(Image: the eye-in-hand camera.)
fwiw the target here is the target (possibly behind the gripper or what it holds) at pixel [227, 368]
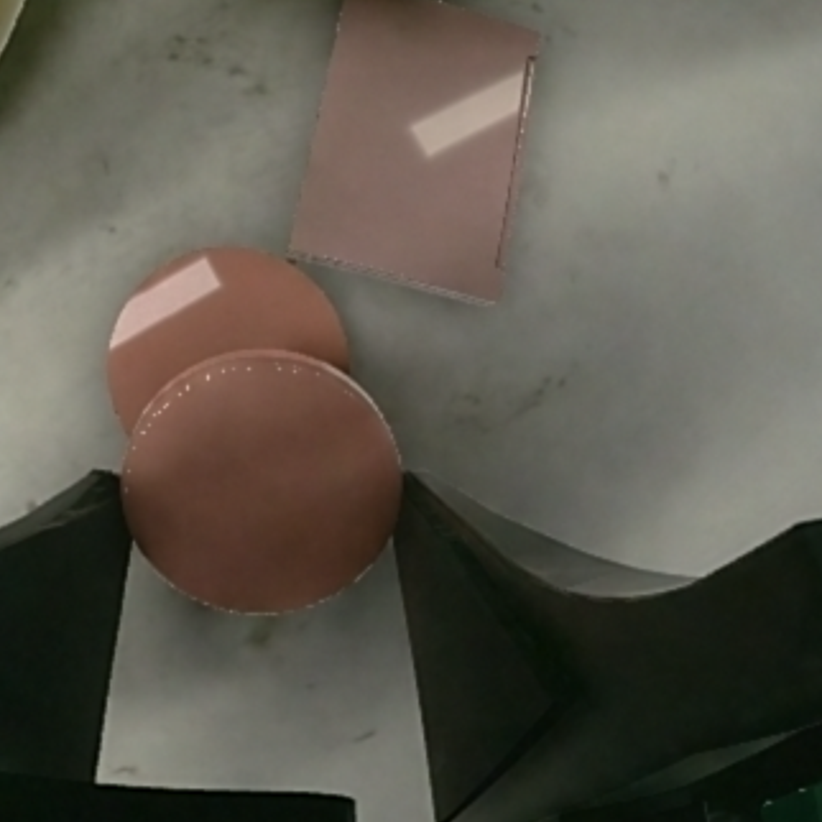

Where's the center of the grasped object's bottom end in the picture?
(261, 482)
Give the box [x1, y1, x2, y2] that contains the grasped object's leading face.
[126, 349, 395, 596]
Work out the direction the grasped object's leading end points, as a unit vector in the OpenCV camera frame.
[0.02, -0.25, 0.97]
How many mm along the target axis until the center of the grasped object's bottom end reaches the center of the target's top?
Unclear from nearly end-on: probably 11 to 28 mm. A side view would help.
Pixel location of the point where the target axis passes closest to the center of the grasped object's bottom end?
(223, 369)
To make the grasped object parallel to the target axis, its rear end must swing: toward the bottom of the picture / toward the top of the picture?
up
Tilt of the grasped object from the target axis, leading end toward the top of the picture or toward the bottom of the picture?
up
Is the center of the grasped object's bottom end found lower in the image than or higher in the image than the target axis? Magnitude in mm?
23.4 mm lower
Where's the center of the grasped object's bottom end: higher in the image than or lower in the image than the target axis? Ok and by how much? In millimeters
23.4 mm lower
